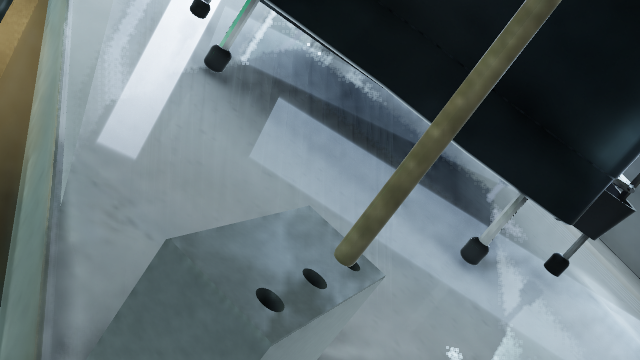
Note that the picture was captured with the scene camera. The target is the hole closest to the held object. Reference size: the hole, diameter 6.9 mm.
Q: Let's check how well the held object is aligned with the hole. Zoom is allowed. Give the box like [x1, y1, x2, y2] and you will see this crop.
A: [270, 170, 410, 310]
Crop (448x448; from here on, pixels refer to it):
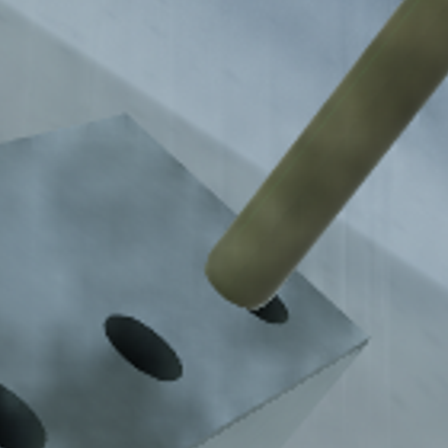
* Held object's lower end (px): (228, 290)
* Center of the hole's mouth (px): (143, 347)
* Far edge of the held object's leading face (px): (237, 279)
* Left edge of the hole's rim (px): (106, 317)
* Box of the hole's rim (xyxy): [104, 314, 182, 381]
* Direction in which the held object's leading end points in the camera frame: [-0.56, 0.77, 0.31]
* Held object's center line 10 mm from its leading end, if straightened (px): (307, 191)
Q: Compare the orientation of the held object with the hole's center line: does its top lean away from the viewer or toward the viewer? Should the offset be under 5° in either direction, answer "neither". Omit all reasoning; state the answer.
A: neither
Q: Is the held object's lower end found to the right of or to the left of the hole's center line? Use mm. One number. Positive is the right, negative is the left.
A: 2
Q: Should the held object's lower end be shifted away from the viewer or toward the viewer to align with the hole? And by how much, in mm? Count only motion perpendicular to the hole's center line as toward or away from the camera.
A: 4 mm toward
